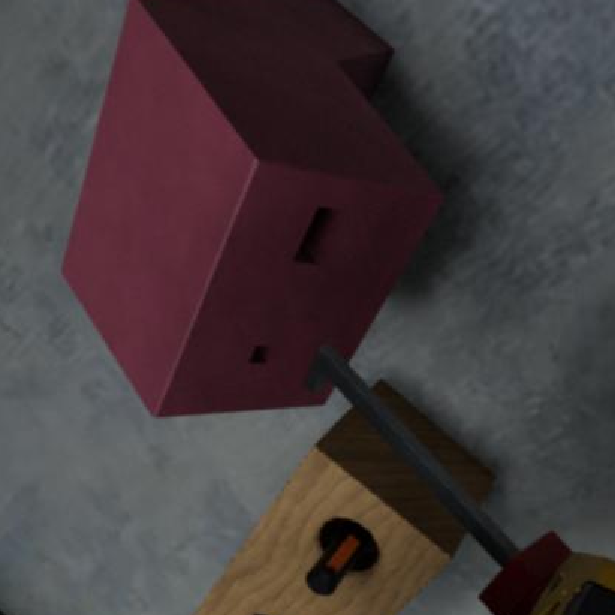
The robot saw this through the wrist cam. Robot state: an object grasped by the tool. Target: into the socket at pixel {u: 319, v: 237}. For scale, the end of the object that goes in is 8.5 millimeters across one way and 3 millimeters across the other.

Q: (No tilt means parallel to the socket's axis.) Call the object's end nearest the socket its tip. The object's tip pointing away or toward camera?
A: toward

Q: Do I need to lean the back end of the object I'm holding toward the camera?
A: Yes.

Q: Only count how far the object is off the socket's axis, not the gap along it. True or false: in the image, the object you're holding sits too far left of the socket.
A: True

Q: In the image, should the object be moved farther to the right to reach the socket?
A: Yes

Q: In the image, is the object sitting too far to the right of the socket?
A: No

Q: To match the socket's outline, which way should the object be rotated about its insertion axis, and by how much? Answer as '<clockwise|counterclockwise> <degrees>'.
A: clockwise 5

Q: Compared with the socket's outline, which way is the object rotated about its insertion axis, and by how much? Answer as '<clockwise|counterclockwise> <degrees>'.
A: counterclockwise 5

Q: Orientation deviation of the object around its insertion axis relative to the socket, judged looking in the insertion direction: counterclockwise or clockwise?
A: counterclockwise

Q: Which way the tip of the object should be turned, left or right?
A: It should be turned to the right.

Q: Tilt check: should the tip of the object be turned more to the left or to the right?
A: right

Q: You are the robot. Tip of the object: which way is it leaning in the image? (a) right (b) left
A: b

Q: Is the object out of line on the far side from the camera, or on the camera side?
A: On the camera side, 7.4 mm.
